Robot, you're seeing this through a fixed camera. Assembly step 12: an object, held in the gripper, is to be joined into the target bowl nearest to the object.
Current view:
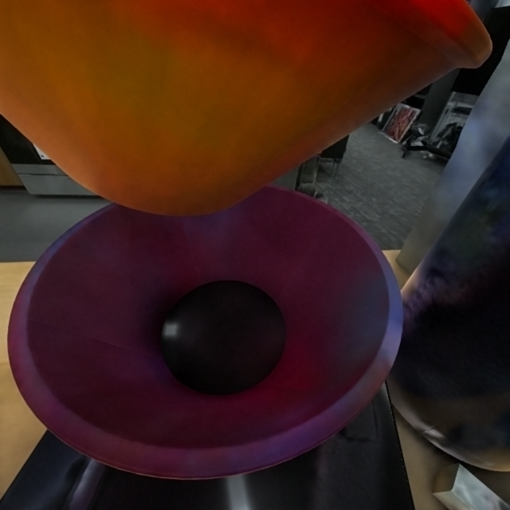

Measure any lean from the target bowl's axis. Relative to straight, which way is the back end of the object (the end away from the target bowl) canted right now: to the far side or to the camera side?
Camera side

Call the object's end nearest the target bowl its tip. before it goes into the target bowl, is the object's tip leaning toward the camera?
no

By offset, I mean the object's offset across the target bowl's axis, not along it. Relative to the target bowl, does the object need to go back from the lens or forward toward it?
Forward toward the lens, 26 mm.

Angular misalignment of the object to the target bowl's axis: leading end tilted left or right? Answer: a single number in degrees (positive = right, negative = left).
-15

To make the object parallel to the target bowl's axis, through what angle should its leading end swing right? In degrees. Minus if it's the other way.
15
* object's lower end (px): [165, 153]
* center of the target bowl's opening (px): [223, 249]
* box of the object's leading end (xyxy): [51, 104, 249, 219]
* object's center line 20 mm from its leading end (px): [171, 92]
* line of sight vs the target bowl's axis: 50 degrees
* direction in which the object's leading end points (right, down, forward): [-0.36, 0.57, 0.74]
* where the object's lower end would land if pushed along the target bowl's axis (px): [178, 215]
